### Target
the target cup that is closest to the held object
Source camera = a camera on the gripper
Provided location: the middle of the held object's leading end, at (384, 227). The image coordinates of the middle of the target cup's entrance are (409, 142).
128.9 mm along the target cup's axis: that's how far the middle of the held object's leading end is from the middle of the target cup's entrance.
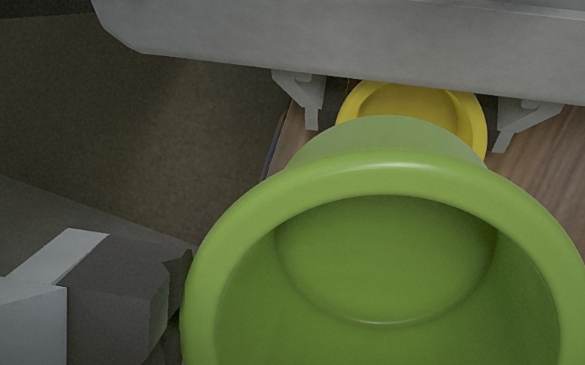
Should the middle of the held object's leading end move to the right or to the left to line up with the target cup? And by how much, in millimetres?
9 mm right
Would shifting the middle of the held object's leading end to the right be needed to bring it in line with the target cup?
Yes
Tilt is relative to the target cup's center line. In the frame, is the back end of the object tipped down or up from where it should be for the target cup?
down
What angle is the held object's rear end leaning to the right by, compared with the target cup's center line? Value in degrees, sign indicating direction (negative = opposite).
0
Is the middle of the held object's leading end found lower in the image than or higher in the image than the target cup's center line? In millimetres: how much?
13 mm higher
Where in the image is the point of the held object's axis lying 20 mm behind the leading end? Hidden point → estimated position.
(384, 285)
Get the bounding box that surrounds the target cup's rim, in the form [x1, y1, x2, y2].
[347, 79, 473, 202]
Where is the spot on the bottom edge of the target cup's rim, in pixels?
(407, 202)
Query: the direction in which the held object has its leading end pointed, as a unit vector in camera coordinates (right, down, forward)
[0.07, -0.43, 0.90]
